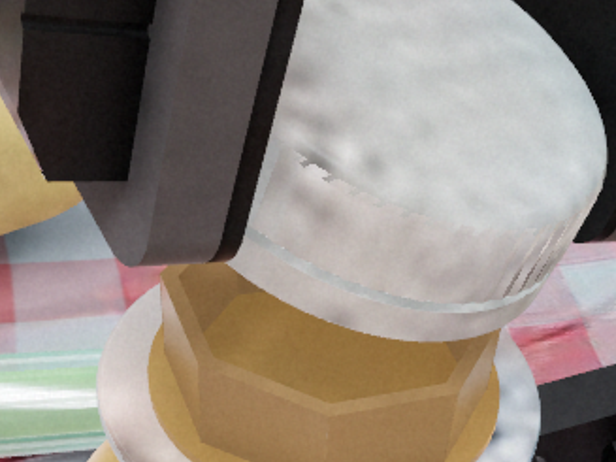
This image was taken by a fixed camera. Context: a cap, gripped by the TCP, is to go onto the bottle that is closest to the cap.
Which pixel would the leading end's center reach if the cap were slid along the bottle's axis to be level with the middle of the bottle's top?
[352, 277]
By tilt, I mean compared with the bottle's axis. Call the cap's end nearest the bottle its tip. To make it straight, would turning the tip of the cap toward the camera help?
Yes
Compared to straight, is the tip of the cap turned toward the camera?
No
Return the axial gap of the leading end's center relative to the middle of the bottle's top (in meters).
0.0103 m
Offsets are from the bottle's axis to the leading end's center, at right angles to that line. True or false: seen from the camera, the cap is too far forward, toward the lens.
False
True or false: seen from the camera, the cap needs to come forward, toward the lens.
True
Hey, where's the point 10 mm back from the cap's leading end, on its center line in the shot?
[400, 87]
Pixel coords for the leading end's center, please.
[360, 181]
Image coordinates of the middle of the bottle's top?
[337, 296]
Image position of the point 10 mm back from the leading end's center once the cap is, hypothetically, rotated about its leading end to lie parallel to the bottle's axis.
[369, 73]
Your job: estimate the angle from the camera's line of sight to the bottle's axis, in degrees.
50°
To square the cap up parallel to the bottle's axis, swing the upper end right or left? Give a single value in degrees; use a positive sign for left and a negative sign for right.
14
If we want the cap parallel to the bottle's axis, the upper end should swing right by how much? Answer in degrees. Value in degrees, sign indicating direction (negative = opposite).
-14
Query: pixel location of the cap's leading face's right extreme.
[546, 250]
